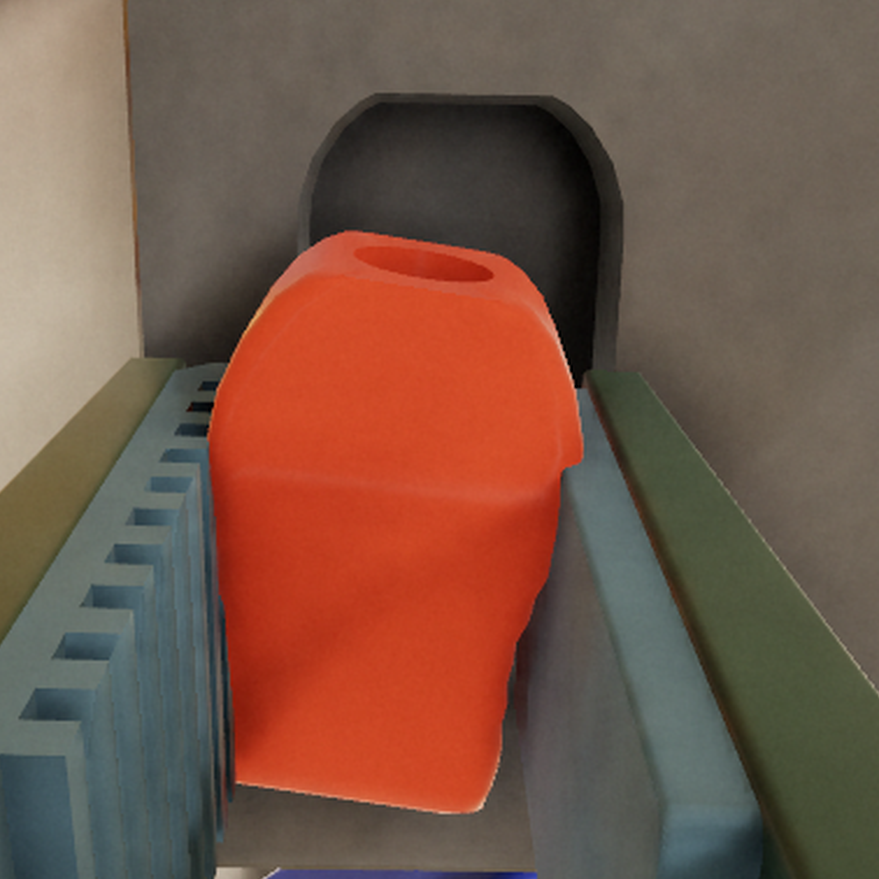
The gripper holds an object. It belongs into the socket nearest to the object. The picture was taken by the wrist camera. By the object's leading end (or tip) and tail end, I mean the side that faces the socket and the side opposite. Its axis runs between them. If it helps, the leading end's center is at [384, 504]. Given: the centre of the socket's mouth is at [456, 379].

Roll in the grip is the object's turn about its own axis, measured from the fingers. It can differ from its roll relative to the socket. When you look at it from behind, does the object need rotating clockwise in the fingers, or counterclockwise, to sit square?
counterclockwise

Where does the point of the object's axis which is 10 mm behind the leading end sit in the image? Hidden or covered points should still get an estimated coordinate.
[376, 565]

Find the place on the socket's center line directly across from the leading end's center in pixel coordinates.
[460, 395]

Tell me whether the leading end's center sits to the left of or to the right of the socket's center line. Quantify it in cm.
0.49 cm left

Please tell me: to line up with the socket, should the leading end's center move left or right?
right

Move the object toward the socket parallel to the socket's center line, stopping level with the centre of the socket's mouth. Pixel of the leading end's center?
[386, 481]

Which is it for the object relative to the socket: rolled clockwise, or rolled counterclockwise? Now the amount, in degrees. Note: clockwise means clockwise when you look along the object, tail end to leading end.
8 degrees clockwise

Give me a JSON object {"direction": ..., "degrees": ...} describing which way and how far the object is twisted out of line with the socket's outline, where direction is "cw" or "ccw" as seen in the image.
{"direction": "cw", "degrees": 8}

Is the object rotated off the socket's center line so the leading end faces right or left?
right

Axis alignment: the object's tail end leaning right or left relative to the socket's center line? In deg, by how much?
2 degrees left

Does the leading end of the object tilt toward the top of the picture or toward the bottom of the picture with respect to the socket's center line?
up

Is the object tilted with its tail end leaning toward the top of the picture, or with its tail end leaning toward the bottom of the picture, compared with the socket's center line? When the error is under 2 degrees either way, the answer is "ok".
down

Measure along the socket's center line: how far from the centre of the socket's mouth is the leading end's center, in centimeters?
Hard to tell when looking along the axis: about 0.10 to 1.20 cm. A side view would help.

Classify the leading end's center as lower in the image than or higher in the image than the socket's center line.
lower

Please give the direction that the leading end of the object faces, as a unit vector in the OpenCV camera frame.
[0.03, -0.42, 0.91]

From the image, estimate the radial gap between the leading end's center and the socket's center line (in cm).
0.88
